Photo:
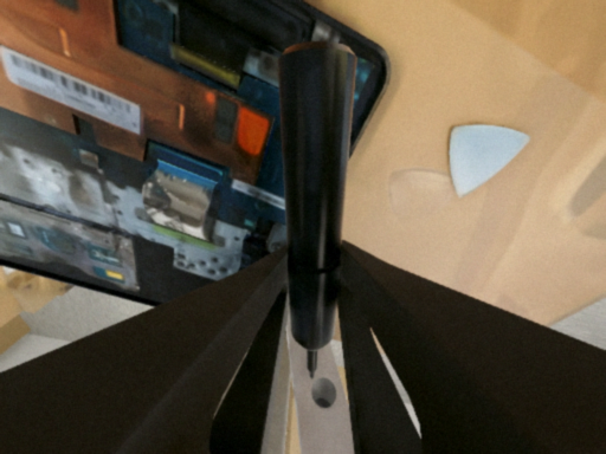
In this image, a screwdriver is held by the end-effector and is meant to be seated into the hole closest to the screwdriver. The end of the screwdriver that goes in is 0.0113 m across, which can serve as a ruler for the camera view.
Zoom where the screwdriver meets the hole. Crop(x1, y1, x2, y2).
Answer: crop(230, 300, 360, 430)
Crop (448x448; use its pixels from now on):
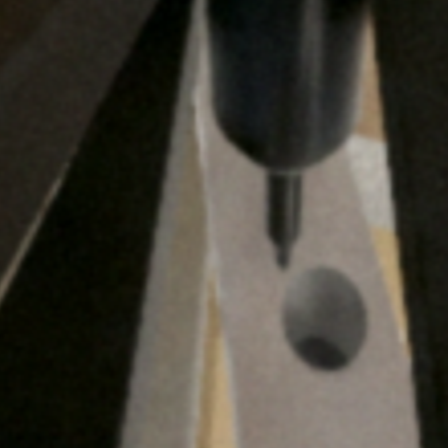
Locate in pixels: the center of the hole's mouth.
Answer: (324, 315)
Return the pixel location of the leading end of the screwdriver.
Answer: (283, 268)
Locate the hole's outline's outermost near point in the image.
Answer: (321, 370)
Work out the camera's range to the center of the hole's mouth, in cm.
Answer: 14.5 cm
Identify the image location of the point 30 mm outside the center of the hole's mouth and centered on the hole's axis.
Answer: (334, 228)
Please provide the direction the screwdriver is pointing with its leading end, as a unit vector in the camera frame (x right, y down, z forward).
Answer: [0.01, 0.90, 0.44]
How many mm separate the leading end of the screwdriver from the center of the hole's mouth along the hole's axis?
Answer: 16.9 mm
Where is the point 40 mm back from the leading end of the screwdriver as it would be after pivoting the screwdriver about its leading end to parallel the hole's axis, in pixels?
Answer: (288, 119)
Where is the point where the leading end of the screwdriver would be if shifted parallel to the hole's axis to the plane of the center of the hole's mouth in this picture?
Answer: (281, 314)
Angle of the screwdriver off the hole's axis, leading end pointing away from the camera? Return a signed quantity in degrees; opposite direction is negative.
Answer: -7
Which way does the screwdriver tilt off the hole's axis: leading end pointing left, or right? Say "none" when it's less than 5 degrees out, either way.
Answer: none
